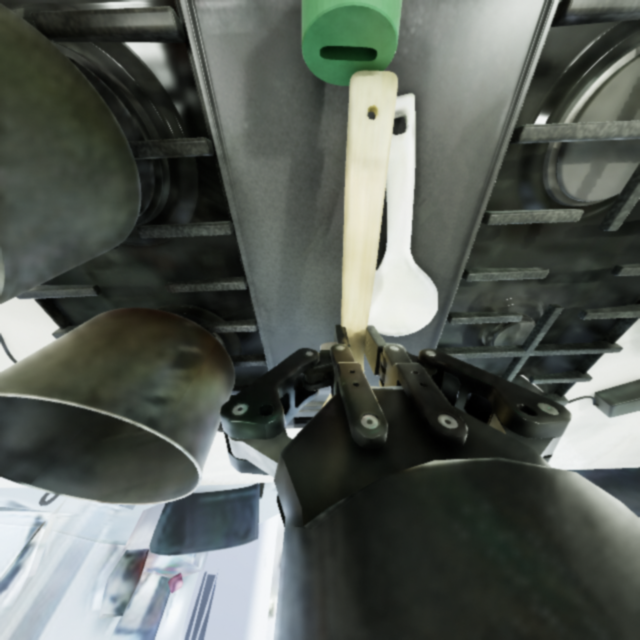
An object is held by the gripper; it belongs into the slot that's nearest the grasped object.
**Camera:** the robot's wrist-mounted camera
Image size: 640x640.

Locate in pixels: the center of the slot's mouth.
[348, 53]

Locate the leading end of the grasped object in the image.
[374, 74]

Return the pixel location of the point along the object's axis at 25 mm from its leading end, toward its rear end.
[370, 131]

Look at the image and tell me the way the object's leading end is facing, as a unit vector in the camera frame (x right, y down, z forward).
[0.01, -0.95, -0.31]

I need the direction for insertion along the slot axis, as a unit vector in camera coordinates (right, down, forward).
[0.03, -0.94, -0.33]

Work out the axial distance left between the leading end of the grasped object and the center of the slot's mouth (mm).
1.8

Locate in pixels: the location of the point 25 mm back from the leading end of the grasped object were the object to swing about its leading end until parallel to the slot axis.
[369, 131]

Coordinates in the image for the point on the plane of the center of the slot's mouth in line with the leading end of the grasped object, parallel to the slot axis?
[374, 70]

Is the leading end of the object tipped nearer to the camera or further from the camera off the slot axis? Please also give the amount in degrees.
1° further

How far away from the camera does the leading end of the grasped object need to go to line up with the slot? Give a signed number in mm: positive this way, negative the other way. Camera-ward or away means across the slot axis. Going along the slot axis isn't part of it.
-11.8

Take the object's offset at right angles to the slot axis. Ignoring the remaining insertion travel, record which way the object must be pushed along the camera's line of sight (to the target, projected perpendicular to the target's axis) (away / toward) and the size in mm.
Toward, 11.8 mm

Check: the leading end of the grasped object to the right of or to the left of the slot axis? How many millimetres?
14.0 mm right

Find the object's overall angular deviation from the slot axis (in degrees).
2
